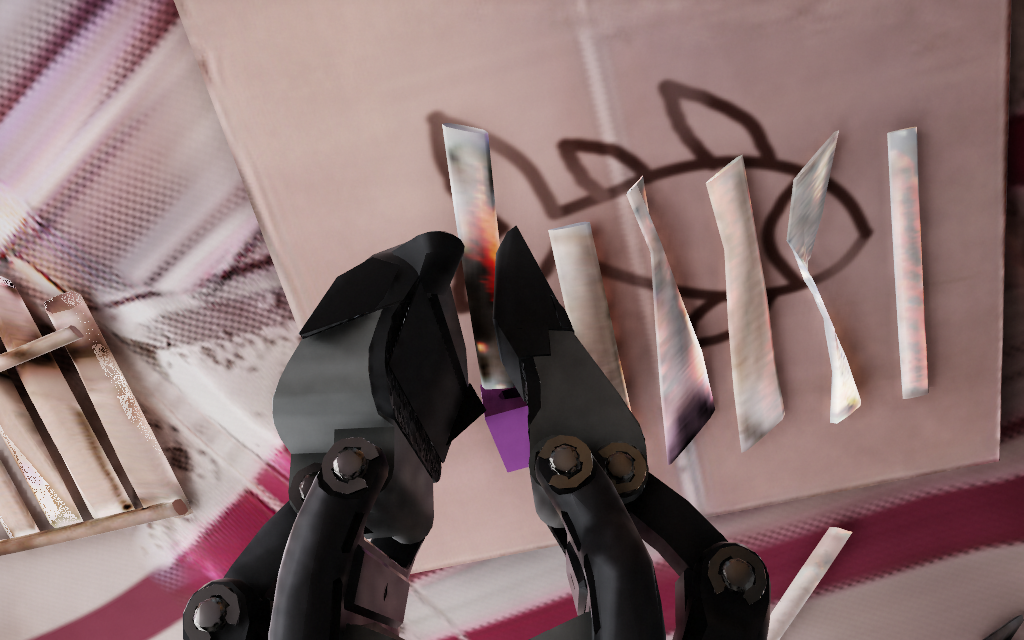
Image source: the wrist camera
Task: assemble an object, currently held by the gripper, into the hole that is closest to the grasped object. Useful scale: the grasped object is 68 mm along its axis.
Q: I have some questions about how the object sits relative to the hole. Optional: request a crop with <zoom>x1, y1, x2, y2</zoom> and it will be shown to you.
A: <zoom>430, 290, 570, 430</zoom>
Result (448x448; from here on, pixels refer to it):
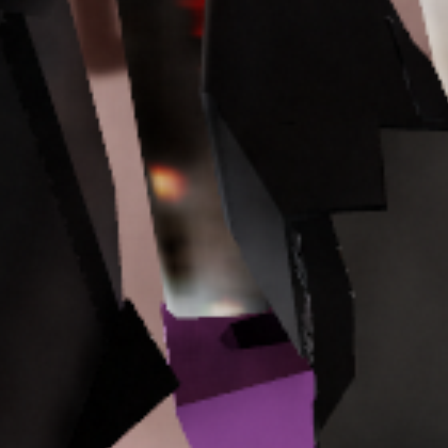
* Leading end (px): (222, 309)
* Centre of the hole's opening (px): (280, 325)
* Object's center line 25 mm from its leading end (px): (190, 49)
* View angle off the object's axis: 48°
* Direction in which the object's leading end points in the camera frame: [0.08, 0.80, 0.60]
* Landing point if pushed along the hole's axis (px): (227, 324)
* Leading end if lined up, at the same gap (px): (275, 310)

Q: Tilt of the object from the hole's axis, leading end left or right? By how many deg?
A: Left, 10°

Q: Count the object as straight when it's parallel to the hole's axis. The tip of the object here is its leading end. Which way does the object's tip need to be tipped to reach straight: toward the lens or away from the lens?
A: Away from the lens, by 3°.

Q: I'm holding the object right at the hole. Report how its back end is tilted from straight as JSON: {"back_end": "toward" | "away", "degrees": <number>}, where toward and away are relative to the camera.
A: {"back_end": "away", "degrees": 3}

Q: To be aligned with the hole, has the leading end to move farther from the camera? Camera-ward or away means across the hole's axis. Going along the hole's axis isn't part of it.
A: No

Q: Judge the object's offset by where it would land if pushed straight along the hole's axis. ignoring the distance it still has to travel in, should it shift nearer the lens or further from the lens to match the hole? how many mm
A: nearer the lens, 2 mm

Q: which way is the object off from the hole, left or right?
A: left

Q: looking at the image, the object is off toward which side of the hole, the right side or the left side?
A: the left side
